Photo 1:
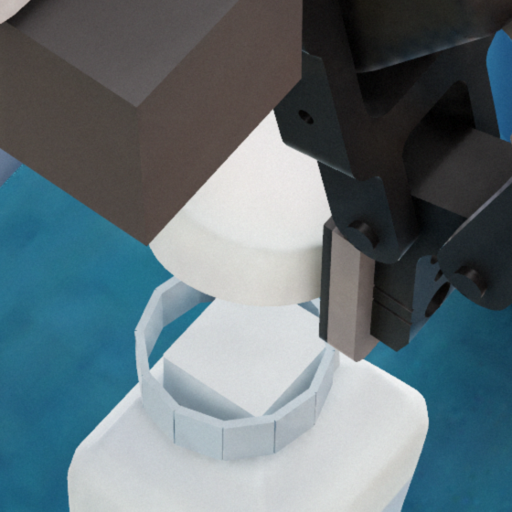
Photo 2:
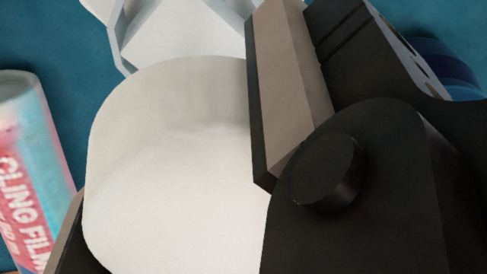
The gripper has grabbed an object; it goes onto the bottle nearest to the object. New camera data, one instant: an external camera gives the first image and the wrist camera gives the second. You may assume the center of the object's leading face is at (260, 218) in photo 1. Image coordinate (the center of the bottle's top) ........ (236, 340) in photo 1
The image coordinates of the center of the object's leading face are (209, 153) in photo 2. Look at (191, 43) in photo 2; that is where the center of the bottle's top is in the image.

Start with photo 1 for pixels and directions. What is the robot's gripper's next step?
Tilt the object's tail end 6.3° left and 7.0° toward the camera, pivoting on its leading end. Move the object 3.4 mm left and 4.5 mm toward the camera. Then push it straight on.
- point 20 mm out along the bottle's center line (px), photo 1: (237, 276)
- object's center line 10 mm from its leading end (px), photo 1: (268, 177)
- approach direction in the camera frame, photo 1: [-0.07, 0.53, 0.84]
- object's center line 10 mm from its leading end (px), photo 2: (216, 205)
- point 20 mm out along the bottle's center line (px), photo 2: (184, 97)
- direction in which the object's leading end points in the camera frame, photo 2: [-0.14, -0.68, 0.72]
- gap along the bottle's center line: 30.0 mm
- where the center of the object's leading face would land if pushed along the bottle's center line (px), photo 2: (212, 60)
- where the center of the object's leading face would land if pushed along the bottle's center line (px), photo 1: (258, 316)
